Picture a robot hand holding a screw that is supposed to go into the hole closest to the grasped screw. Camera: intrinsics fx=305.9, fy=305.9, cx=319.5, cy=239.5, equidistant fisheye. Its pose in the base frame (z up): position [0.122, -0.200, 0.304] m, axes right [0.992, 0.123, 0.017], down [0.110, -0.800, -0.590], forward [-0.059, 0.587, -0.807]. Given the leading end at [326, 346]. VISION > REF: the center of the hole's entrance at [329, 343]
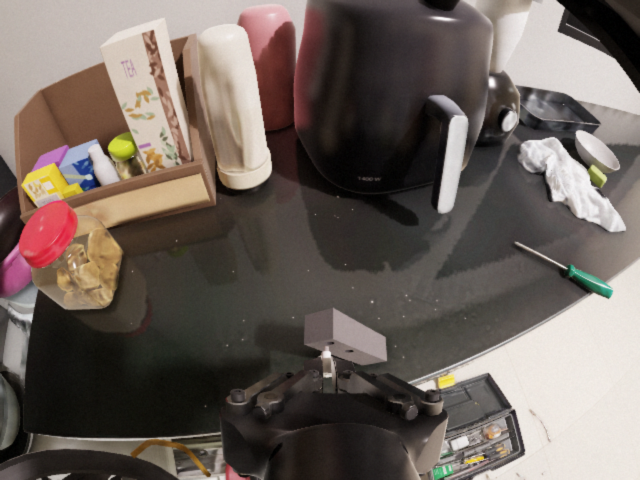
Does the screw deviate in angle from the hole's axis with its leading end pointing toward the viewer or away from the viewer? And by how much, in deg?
8 degrees away
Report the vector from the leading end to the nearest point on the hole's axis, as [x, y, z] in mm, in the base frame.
[2.1, 0.2, -0.1]
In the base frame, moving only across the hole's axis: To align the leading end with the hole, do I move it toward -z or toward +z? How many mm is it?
Can't tell exactly from this view: somewhere between 7.0 mm -z and 5.0 mm +z. I'd look again from closer, or from another side.
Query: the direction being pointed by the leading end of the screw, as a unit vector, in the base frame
[-0.11, 0.98, -0.14]
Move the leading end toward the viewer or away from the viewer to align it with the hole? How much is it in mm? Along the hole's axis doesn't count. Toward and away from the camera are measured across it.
Hard to tell from this view: somewhere between 9.0 mm toward and 3.0 mm away. I'd look again from closer, or from another side.
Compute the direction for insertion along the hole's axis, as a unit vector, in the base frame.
[-0.10, 0.99, 0.00]
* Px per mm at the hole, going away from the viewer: 0.4
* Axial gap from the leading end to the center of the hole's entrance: 2.7 mm
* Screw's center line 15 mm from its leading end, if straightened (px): [325, 365]
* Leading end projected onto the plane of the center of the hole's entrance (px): [326, 343]
